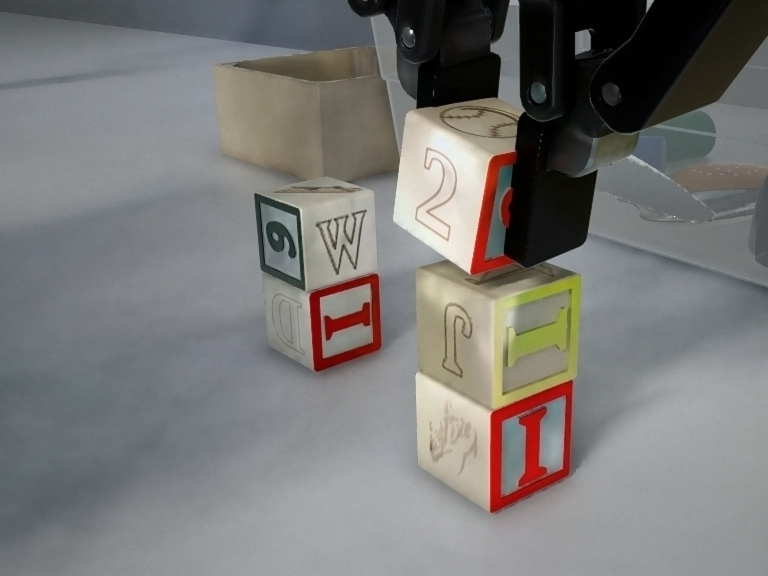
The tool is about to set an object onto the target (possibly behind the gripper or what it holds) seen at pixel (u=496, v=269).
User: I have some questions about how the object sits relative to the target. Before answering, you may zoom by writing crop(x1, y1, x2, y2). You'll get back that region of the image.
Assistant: crop(270, 70, 630, 430)
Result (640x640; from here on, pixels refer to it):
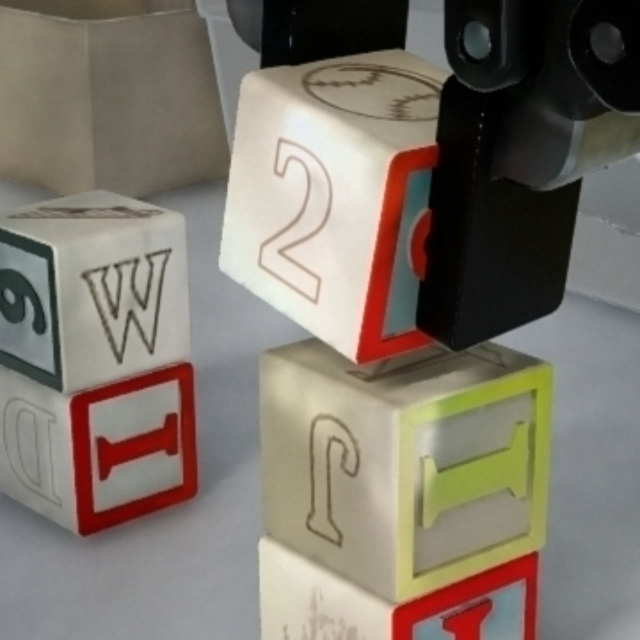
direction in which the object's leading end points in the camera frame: [-0.11, 0.86, 0.50]
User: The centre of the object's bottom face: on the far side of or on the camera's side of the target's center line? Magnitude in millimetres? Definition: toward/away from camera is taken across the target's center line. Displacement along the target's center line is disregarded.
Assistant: camera's side, 2.0 mm
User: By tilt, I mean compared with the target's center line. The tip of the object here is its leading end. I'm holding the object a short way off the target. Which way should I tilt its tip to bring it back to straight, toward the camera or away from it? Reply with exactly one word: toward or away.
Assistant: toward
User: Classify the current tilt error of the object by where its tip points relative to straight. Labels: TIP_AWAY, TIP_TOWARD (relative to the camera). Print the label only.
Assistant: TIP_AWAY
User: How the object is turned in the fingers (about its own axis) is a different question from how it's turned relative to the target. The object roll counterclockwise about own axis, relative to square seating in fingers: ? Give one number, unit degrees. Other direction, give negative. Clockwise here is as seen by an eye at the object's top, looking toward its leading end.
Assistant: -1
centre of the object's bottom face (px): x=363, y=297
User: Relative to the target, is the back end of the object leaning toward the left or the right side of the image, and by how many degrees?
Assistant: Toward the right side, 9 degrees
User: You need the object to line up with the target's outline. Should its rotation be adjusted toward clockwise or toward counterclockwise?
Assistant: It should be adjusted toward clockwise.
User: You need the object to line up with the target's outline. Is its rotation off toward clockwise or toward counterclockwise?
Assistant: It's off toward counterclockwise.
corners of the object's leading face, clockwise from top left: x=215, y=273, x=370, y=236, x=513, y=322, x=354, y=369
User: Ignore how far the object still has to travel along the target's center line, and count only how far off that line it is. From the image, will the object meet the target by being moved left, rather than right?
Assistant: No
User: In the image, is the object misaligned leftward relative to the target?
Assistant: Yes
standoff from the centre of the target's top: 9.4 mm
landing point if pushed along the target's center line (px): x=363, y=360
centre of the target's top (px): x=403, y=355
